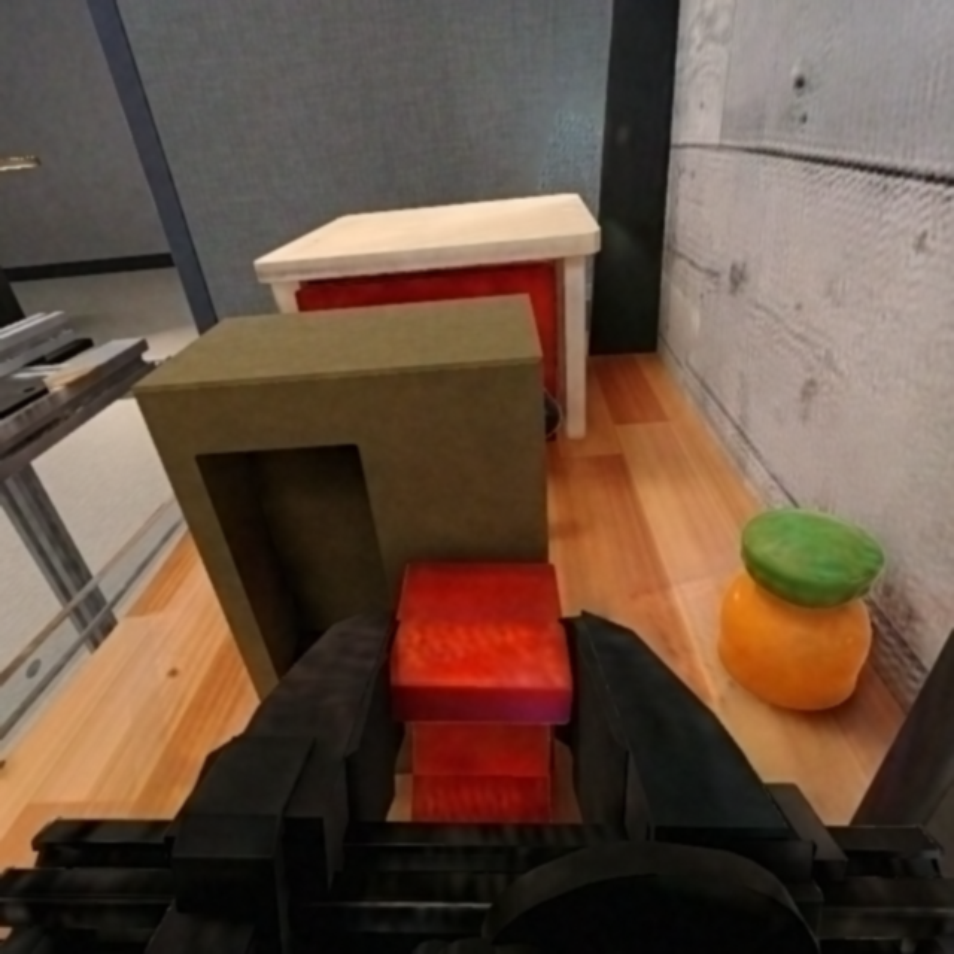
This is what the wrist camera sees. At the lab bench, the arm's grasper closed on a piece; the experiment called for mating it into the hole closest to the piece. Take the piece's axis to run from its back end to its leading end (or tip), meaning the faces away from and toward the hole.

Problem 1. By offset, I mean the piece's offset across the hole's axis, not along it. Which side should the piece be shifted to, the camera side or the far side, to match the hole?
The camera side, 15.9 mm.
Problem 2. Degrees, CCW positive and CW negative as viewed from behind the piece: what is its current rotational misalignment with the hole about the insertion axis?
-4°
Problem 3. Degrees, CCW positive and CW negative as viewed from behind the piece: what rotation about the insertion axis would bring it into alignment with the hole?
4°
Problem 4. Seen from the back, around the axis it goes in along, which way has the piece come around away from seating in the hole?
Clockwise
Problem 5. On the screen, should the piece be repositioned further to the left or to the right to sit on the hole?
It should be repositioned further to the left.
